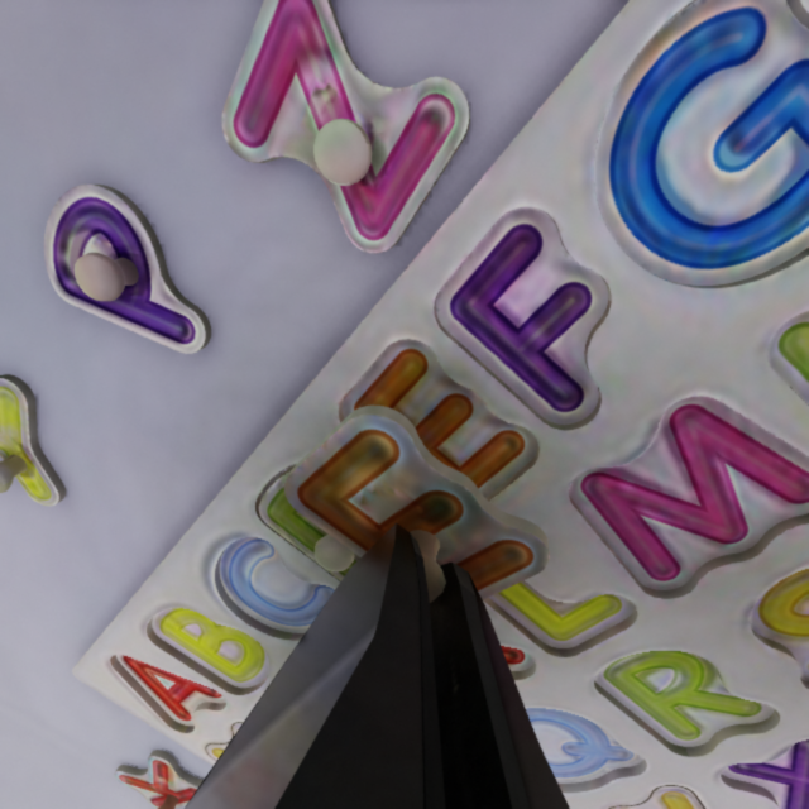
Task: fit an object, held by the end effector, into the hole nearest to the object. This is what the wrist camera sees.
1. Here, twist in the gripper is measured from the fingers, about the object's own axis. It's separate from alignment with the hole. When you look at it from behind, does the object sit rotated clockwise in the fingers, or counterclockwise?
counterclockwise
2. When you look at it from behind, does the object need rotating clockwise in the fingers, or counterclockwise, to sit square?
clockwise
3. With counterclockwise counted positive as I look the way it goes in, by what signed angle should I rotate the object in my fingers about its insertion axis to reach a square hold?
-1.6°
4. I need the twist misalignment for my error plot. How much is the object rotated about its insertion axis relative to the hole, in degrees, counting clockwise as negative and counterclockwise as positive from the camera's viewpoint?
-3.8°
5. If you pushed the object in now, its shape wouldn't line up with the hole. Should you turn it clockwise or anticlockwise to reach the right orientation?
Turn it anticlockwise.
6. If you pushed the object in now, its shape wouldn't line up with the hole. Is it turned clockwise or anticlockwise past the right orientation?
It's turned clockwise past it.
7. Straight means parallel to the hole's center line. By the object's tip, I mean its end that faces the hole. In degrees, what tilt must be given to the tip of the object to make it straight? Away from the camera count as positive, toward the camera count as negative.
+7.7°
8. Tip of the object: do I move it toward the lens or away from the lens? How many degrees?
Away from the lens, 7.7°
